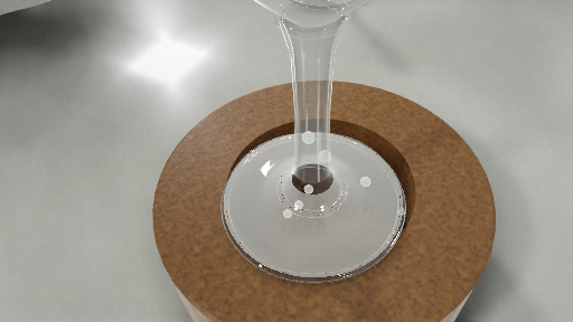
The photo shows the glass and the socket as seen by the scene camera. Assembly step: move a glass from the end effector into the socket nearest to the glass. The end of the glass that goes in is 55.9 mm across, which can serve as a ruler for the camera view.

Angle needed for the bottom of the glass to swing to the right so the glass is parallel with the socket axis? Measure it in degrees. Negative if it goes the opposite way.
0.4
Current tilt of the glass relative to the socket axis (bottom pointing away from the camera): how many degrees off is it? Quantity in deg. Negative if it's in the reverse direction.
-0.1
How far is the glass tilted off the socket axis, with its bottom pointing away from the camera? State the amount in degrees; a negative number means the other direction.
-0.1
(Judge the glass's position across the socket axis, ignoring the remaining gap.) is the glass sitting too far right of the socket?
no
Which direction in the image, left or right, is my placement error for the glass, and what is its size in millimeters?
Left, 2 mm
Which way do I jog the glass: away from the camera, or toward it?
away
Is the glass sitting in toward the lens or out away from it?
in
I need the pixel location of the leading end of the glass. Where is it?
(312, 200)
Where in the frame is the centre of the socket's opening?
(319, 182)
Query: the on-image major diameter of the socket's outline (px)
190 px
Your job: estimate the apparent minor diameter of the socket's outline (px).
148 px
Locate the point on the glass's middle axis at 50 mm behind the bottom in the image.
(312, 67)
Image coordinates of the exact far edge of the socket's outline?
(318, 118)
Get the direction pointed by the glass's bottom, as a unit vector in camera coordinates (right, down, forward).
[0.04, 0.67, 0.74]
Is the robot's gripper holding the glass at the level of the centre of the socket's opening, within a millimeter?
yes
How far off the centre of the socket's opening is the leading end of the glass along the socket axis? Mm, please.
0 mm
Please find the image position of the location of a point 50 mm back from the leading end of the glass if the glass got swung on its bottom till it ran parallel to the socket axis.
(310, 67)
